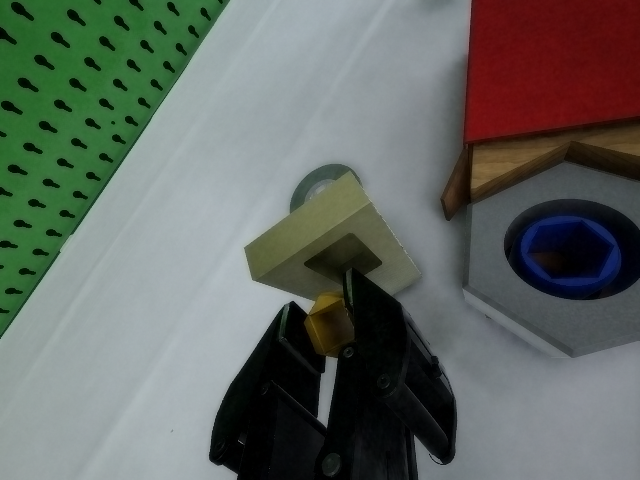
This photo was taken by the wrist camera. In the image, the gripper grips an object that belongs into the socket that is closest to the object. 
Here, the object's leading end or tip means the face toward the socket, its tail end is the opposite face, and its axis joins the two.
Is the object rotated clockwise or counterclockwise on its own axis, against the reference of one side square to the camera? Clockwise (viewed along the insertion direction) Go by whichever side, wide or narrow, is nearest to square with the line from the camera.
Counterclockwise
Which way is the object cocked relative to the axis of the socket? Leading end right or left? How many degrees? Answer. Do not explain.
0 degrees
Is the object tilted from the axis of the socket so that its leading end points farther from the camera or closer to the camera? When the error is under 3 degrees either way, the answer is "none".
Closer
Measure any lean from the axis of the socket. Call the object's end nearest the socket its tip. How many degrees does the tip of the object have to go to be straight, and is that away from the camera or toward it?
15°, away from the camera
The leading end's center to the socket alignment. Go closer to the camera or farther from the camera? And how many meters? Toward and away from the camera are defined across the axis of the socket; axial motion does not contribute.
Closer, 0.003 m
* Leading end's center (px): (337, 291)
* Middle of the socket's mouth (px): (347, 263)
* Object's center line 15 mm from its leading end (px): (350, 319)
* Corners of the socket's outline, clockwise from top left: (301, 264), (351, 231), (383, 263), (344, 287)
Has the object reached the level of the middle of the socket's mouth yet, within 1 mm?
No
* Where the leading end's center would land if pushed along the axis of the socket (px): (330, 274)
